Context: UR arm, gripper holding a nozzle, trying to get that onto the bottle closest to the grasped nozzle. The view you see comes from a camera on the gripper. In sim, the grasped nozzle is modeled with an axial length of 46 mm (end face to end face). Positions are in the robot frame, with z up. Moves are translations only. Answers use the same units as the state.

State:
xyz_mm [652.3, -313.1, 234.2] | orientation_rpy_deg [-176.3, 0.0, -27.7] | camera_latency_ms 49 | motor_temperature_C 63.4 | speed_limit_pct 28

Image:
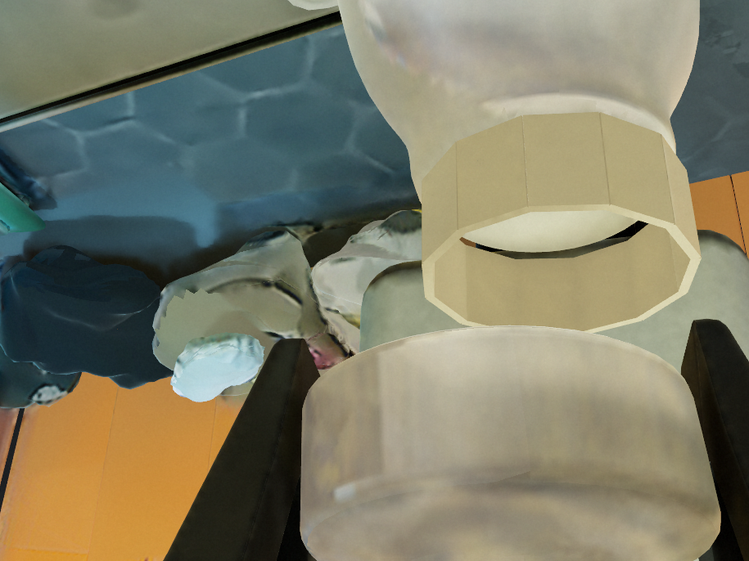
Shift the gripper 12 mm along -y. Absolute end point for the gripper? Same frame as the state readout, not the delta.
[652.3, -325.1, 234.2]
